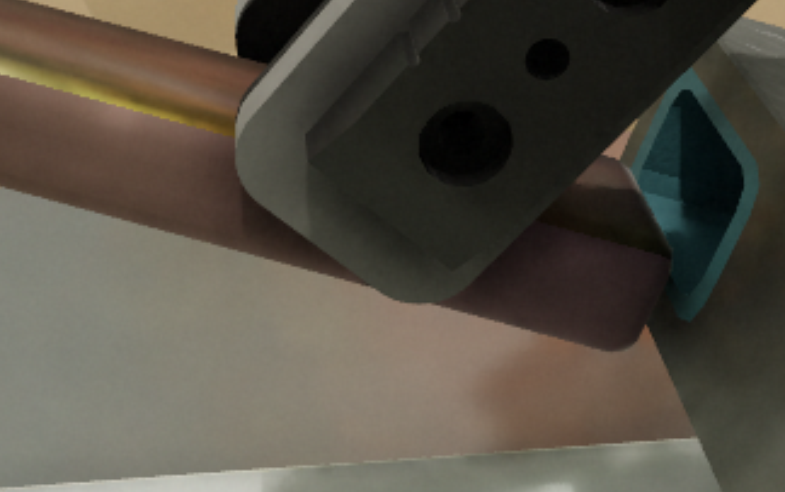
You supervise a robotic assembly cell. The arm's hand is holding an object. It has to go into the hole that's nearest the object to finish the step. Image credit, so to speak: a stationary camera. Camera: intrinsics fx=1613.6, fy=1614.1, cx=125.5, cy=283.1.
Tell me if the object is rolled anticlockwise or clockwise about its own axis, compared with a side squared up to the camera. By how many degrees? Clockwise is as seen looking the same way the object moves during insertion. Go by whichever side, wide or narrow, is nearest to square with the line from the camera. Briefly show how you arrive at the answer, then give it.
Across its leading end, its midline runs from [612, 306] to [660, 207]
Square to the camera, that would run from [618, 314] to [653, 201]
So it's rolled about 23° clockwise
Answer: 23° clockwise
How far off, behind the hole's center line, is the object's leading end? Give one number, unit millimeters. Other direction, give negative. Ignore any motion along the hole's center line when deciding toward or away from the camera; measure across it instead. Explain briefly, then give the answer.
Leading end at [635, 257], hole at [685, 187]
Gap along the axis ≈ 1.4 mm
Pushed straight in, it lands at [651, 261]
Its miss has a component of 11.0 px away from the viewer
Scale that way ≈ 4.5 px/mm
Offset = 11.0 / 4.5 = 2.4 mm
Answer: 2.4
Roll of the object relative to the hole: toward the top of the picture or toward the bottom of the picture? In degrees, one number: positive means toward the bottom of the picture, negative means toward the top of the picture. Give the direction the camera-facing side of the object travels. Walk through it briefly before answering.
Across its leading end, its midline runs from [612, 306] to [660, 207]
Matched to the hole, that would run from [612, 306] to [660, 207]
So it's rolled about 0°
Answer: 0
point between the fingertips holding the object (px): [369, 97]
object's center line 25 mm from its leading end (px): [364, 184]
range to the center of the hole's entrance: 14.7 cm
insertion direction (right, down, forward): [0.97, 0.25, 0.08]
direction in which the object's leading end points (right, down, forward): [0.96, 0.25, 0.08]
